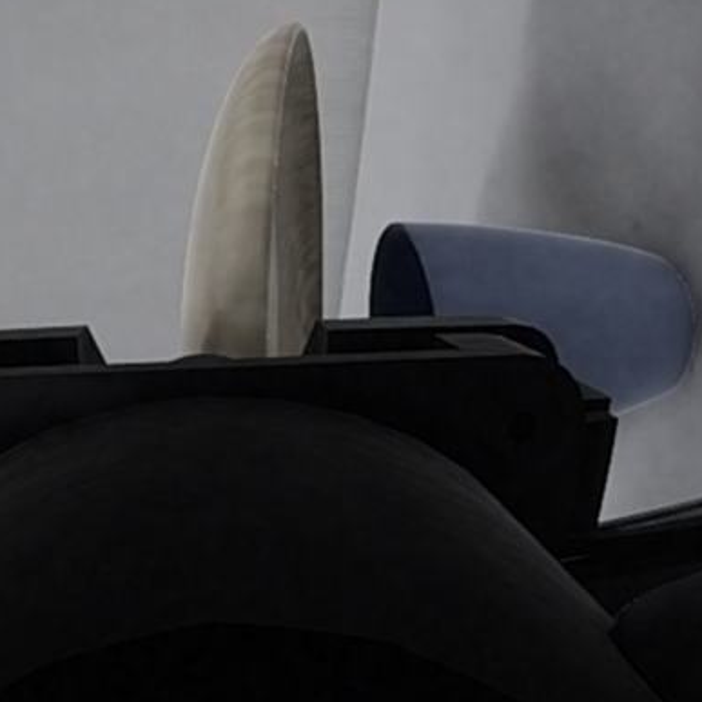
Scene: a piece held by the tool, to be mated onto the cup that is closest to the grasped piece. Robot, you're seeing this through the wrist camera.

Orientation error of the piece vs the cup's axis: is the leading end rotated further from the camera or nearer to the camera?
nearer
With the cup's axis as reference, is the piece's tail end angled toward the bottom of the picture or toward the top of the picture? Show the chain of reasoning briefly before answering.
Leading end at [309, 350]
20 mm back along its center line: [245, 348]
If it were straight, that would be at [245, 355]
The difference has a component of 6.4 px toward the top of the picture
At about 3.2 px/mm, that's 6.4 / 3.2 = 2.0 mm
Its tail end leans asin(2.0 / 20) = 6° that way, so its leading end points toward the bottom of the picture
Answer: up
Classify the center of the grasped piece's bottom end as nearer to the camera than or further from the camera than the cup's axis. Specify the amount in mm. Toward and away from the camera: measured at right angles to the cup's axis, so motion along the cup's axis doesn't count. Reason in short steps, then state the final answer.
Leading end at [309, 350], cup at [397, 343]
Gap along the axis ≈ 28.8 mm
Pushed straight on, it lands at [398, 343]
Its miss has a component of 0.2 px nearer to the camera
Scale that way ≈ 0.86 px/mm
Offset = 0.2 / 0.86 = 0.2 mm
Answer: nearer, 0.2 mm
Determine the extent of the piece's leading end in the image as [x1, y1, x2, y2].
[264, 22, 323, 680]
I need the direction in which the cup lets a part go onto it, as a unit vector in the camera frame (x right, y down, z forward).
[0.99, -0.08, 0.09]
